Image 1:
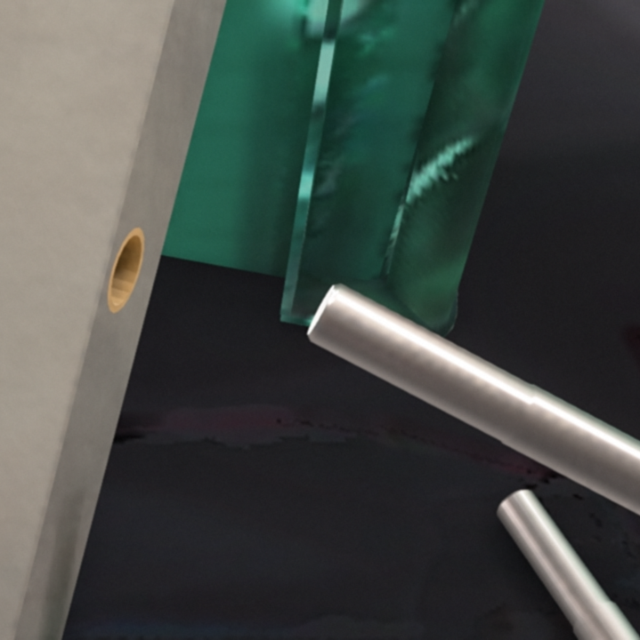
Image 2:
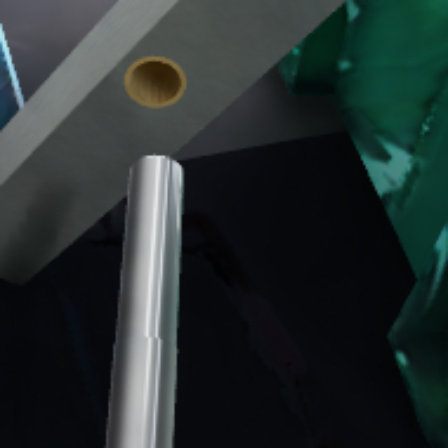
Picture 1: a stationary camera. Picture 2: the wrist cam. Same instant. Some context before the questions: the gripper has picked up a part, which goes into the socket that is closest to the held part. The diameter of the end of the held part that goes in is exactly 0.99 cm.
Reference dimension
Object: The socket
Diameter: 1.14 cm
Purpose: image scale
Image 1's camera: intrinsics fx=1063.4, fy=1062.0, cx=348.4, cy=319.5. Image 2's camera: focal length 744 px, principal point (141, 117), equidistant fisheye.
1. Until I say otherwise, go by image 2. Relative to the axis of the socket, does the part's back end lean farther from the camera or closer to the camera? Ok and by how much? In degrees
16 degrees farther
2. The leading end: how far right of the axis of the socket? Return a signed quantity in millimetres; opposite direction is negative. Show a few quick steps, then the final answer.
Leading end at (156, 167), socket at (155, 82)
Gap along the axis ≈ 30.9 mm
Pushed straight in, it lands at (163, 74)
Its miss has a component of 7.6 px right
Scale that way ≈ 4.55 px/mm
Offset = 7.6 / 4.55 = 1.7 mm
=> 1.7
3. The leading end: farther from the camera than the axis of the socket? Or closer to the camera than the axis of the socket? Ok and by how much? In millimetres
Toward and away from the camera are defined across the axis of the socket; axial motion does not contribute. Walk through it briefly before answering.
Image 2: leading end at (156, 167), socket at (155, 82)
Image 1: leading end at (320, 309), socket at (126, 270)
Let g be the gap along the axis, d the offset away from image 2's camera, and s the offset to the right in image 2
s ≈ 1.7 mm
In image 2 it looks 15.7 mm out along the axis: 0.57 g + 0.82 d - 0.01 s = 15.7
In image 1 it looks 29.4 mm out along the axis: 0.96 g + 0.21 d + 0.21 s = 29.4
Solving: g = 30.7 mm, d = -2.2 mm
=> 2.2 mm closer
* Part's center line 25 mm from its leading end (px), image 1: (461, 384)
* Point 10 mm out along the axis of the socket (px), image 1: (186, 288)
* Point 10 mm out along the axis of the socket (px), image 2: (152, 109)
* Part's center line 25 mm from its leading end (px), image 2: (149, 291)
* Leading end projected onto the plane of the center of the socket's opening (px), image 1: (131, 252)
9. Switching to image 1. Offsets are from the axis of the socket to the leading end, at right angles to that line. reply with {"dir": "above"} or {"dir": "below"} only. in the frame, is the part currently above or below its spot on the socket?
{"dir": "above"}
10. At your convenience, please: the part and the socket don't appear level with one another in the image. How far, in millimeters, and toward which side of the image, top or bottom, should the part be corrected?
Toward the bottom, 2.9 mm
